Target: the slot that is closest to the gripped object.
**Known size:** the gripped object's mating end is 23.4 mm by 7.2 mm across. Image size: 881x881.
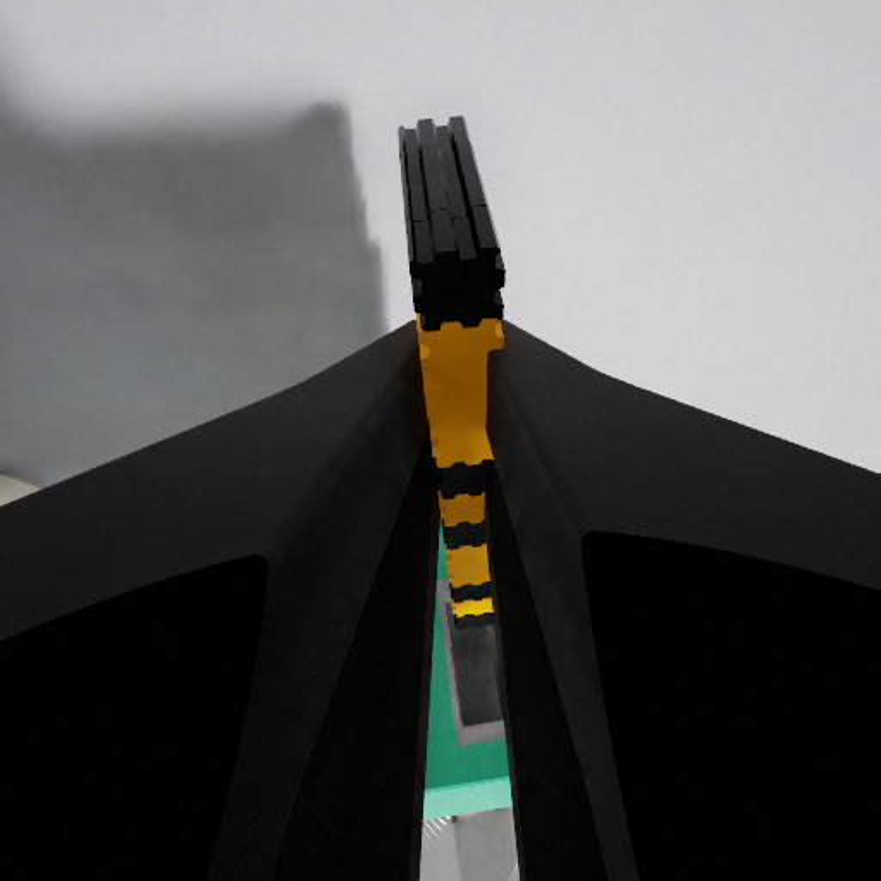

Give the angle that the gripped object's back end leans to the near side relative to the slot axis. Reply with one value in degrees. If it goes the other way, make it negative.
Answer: 1

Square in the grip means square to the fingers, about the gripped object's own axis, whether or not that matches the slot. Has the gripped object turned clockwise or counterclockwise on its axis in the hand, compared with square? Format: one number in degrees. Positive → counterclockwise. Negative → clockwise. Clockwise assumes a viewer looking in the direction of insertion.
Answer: 5

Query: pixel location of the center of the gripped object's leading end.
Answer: (467, 569)

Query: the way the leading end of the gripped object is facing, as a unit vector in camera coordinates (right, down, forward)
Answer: [0.06, 0.62, 0.78]

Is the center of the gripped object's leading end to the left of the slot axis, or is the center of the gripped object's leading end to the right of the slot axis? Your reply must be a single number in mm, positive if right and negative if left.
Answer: -0.3

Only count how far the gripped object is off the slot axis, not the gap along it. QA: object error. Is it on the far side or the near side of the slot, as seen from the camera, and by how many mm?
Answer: Far side, 12.6 mm

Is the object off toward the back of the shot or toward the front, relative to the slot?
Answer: Toward the back

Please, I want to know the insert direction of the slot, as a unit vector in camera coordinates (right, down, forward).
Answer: [0.07, 0.63, 0.77]

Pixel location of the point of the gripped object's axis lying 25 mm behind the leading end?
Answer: (464, 501)

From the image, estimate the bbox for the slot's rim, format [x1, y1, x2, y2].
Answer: [442, 585, 512, 727]

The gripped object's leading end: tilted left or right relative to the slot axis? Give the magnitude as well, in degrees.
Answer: 0°

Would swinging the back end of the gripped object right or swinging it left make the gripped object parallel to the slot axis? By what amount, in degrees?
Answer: 0°

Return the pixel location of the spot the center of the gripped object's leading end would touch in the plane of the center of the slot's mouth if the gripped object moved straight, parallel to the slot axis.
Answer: (469, 589)

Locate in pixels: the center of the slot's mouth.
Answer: (475, 651)

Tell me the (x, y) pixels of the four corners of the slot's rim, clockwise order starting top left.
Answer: (442, 592), (487, 585), (512, 719), (460, 727)

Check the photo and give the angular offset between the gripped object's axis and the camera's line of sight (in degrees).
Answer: 25°

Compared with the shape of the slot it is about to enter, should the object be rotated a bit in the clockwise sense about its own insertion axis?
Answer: No

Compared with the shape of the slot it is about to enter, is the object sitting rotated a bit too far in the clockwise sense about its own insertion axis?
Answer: Yes

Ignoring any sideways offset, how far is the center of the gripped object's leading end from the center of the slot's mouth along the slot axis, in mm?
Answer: 9.4 mm
